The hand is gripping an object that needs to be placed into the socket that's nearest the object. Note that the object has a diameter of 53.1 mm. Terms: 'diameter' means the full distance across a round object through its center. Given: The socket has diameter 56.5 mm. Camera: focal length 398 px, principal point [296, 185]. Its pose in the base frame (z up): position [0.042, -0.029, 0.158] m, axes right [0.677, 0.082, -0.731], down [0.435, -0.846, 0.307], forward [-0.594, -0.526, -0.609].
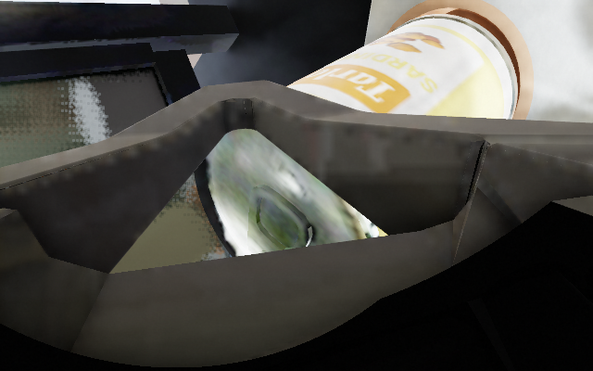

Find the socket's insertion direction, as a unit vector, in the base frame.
[0.00, 0.00, -1.00]

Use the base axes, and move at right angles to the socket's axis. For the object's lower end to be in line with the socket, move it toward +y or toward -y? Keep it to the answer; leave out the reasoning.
-y

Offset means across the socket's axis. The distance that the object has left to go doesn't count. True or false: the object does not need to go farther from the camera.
False

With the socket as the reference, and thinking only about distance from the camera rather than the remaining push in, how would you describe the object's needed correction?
Further from the camera

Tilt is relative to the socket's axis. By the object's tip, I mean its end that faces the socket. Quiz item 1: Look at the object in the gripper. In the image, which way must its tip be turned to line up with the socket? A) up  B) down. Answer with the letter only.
B

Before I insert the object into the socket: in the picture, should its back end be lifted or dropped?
Lifted

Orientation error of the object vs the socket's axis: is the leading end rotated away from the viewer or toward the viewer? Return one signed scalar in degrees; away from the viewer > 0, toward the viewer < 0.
3

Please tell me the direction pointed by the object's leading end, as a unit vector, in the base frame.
[-0.15, 0.14, -0.98]
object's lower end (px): [435, 93]
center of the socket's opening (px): [440, 88]
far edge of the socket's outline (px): [382, 107]
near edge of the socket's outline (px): [518, 64]
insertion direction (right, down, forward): [0.73, -0.31, 0.61]
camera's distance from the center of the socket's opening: 16.6 cm
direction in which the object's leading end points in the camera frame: [0.63, -0.48, 0.61]
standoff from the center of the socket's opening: 11 mm
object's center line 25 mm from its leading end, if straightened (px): [395, 106]
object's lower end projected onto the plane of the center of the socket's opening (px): [450, 88]
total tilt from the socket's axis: 12 deg
